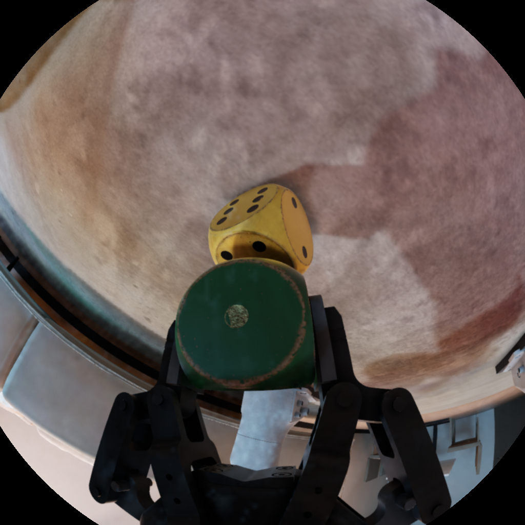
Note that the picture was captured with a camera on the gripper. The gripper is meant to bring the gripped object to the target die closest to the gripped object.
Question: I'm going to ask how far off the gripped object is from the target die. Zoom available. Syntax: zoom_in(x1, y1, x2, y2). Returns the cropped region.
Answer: zoom_in(90, 170, 360, 440)
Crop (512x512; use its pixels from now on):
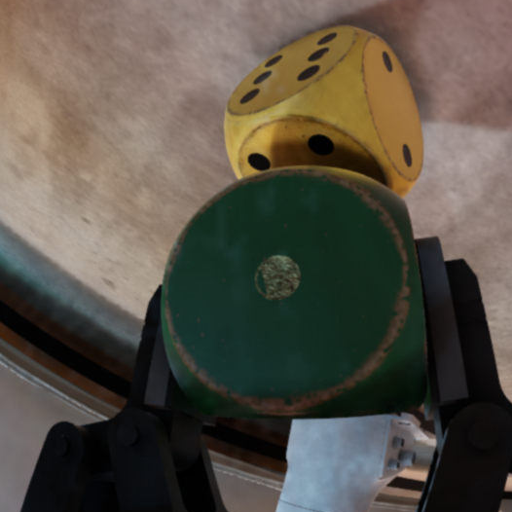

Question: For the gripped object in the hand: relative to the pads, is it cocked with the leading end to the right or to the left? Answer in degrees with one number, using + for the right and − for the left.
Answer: 0

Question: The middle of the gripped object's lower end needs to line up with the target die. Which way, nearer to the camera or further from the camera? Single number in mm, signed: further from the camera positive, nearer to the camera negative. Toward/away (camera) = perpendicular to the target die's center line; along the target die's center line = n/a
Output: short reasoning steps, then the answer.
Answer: Leading end at (305, 215), target die at (307, 180)
Gap along the axis ≈ 14.2 mm
Pushed straight on, it lands at (319, 176)
Its miss has a component of 7.4 px nearer to the camera
Scale that way ≈ 2.36 px/mm
Offset = 7.4 / 2.36 = 3.1 mm
Answer: 3.1

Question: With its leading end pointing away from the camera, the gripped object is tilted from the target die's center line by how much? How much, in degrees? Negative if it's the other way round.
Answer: -7

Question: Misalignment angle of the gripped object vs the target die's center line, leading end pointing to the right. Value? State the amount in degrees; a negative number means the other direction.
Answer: -18

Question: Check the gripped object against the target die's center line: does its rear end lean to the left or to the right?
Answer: right

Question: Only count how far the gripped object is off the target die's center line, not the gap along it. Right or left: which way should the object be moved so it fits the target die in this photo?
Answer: left

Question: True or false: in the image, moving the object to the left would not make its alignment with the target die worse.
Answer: True

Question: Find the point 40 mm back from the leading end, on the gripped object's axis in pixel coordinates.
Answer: (308, 375)

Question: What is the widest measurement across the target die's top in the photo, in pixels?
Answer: 166 px

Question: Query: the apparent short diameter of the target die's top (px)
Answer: 111 px

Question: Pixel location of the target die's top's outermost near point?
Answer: (329, 119)

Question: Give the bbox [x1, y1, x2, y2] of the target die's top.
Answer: [230, 112, 391, 231]

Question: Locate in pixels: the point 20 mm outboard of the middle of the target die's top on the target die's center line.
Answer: (286, 236)

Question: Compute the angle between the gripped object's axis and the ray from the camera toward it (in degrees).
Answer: 62 deg

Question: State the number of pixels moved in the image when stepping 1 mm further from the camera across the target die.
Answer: 2.3
